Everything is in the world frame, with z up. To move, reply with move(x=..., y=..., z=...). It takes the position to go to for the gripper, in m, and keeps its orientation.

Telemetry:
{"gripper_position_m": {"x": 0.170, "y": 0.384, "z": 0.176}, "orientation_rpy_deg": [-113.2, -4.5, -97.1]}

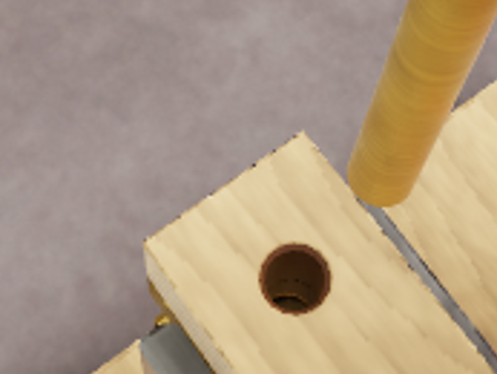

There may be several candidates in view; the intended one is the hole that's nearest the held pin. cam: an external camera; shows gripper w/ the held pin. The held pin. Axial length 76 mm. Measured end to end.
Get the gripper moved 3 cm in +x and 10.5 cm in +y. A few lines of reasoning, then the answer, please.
Now at {"x": 0.170, "y": 0.384, "z": 0.176}
Move by {"x": 0.030, "y": 0.105, "z": 0.000}
x: 0.170 + 0.030 = 0.200
y: 0.384 + 0.105 = 0.489
z: 0.176 + 0.000 = 0.176
So: move(x=0.200, y=0.489, z=0.176)
